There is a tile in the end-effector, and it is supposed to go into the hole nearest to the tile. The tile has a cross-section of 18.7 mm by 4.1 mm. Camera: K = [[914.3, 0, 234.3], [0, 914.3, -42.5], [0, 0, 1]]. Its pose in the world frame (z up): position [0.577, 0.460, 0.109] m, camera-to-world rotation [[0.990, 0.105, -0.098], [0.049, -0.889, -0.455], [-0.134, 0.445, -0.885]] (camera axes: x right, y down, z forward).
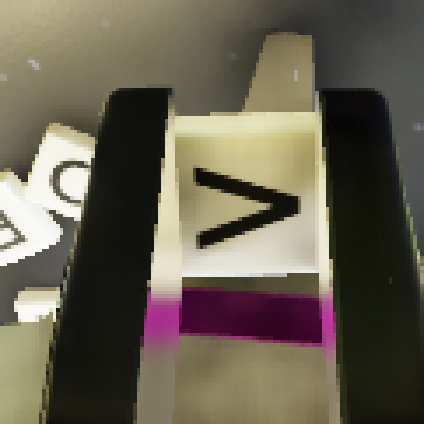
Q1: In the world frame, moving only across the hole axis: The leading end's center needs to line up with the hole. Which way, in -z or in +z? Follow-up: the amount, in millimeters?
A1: 0.5 mm +z
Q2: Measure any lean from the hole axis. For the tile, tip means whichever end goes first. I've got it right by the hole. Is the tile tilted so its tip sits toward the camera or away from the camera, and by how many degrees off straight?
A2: Tip toward the camera, 7°
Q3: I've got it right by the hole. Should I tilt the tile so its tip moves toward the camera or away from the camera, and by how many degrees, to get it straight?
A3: Tip away from the camera, 7°
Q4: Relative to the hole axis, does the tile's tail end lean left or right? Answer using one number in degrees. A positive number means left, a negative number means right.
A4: -1
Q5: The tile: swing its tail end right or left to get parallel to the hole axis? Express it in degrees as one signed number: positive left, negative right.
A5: +1
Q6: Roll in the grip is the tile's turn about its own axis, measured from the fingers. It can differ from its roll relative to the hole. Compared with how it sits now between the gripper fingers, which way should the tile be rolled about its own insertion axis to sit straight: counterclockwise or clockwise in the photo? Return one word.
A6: clockwise
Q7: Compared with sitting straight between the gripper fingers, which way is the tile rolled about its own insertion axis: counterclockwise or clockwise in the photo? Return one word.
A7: counterclockwise
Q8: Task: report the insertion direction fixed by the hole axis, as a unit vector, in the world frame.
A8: [0.09, -1.00, 0.00]
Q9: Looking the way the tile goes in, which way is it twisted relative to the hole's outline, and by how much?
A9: Counterclockwise, 9°
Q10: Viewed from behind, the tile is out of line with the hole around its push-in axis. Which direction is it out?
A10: Counterclockwise
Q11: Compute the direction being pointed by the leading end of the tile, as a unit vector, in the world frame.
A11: [0.09, -0.99, 0.12]
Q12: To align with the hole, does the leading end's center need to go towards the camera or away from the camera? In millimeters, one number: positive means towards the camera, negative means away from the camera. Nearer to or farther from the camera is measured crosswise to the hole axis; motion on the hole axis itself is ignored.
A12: +0.4
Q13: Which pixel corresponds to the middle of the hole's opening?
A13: (245, 315)
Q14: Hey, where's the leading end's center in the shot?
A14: (248, 266)
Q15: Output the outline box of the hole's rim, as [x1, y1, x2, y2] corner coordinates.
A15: [151, 287, 336, 344]
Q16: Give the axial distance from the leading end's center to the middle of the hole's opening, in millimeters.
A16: 7.0
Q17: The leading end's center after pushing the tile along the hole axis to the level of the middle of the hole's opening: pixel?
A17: (249, 311)
